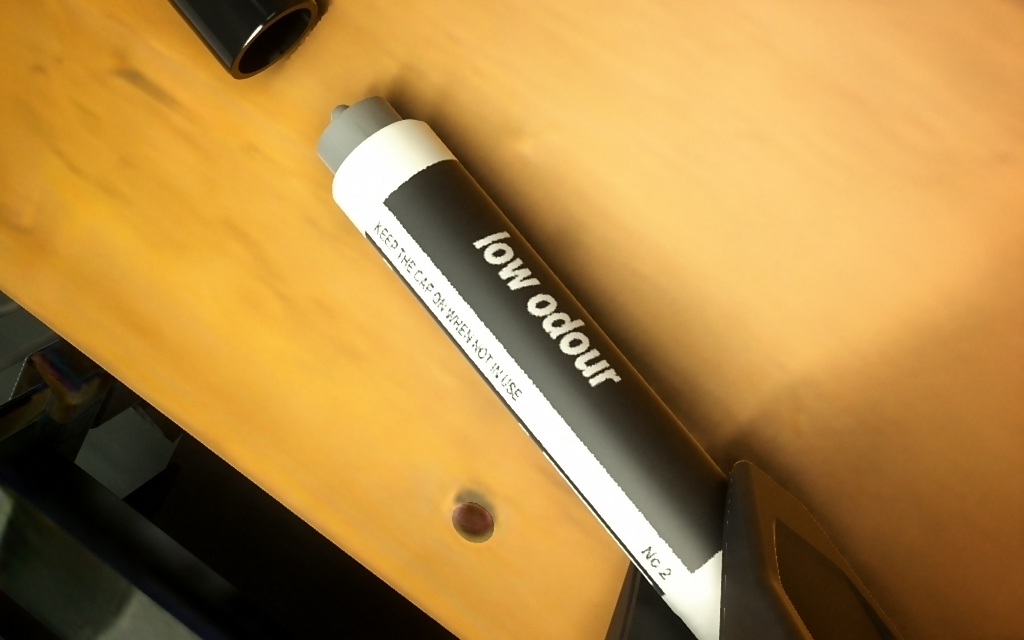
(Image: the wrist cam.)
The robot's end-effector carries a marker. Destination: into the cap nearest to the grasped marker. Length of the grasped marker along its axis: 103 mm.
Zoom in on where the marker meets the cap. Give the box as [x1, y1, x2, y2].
[150, 0, 560, 410]
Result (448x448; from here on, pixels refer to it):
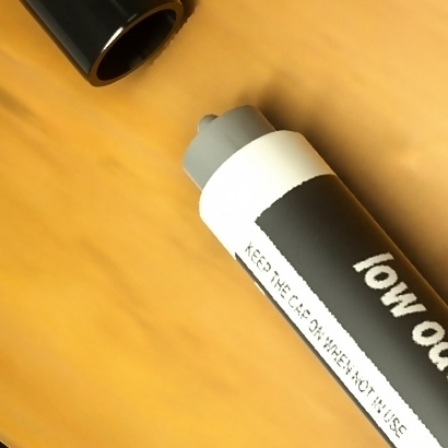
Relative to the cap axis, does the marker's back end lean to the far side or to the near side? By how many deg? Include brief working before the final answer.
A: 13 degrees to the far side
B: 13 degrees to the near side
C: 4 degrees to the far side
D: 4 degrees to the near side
If it were straight, the marker would be seen about 77° from end-on
It's seen about 64° from end-on
Its back end leans 77 - 64 = 13° to the near side, so its leading end points to the far side
Final answer: B
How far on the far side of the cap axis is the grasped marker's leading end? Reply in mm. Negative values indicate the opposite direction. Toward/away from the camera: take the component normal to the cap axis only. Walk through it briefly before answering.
Leading end at (203, 118), cap at (136, 44)
Gap along the axis ≈ 13.3 mm
Pushed straight in, it lands at (140, 46)
Its miss has a component of 3.8 px to the far side
Scale that way ≈ 2.26 px/mm
Offset = 3.8 / 2.26 = 1.7 mm
Final answer: 1.7
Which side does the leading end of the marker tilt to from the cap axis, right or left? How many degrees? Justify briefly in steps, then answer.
Leading end at (203, 118)
50 mm back along its center line: (428, 387)
If it were straight, that would be at (439, 384)
The difference has a component of 9.8 px left
At about 7.34 px/mm, that's 9.8 / 7.34 = 1.3 mm
Its back end leans asin(1.3 / 50) = 1° that way, so its leading end points right
Final answer: 1 degree right
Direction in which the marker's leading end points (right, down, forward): [-0.63, -0.75, 0.21]
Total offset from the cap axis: 1.7 mm
